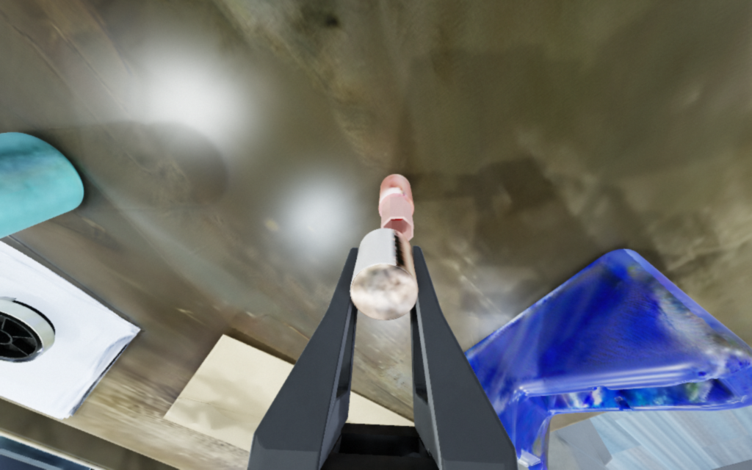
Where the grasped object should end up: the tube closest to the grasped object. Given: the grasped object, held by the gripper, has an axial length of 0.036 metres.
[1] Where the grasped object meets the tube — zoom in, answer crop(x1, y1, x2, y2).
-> crop(320, 150, 490, 320)
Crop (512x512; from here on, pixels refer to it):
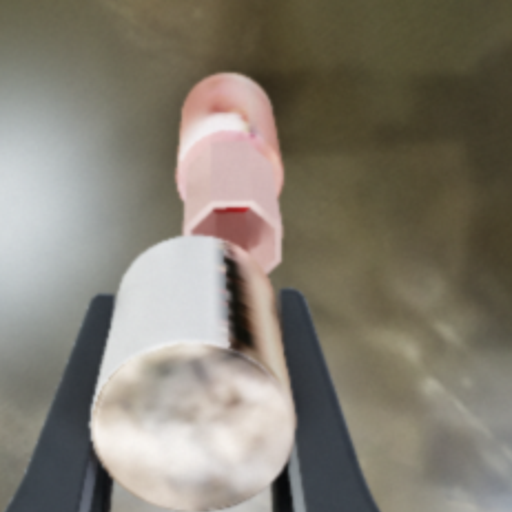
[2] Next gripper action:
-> Swing the grasped object's rear end 6° farther from the camera, pivoting on its leading end. Move the grasped object 6.6 mm right and 4.6 mm farther from the camera. Then push it straight on.
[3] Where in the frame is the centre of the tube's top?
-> (232, 245)
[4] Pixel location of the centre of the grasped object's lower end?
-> (195, 306)
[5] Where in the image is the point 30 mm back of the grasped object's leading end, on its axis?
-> (193, 407)
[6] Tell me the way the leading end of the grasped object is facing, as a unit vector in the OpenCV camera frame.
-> [0.04, -0.39, 0.92]
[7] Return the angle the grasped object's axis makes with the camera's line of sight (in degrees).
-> 26°
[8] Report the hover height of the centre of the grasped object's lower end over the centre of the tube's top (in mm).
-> 30.2 mm
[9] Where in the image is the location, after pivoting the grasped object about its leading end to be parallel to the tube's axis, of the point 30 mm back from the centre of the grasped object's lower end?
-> (191, 427)
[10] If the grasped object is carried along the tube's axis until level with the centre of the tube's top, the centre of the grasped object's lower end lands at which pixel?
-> (198, 224)
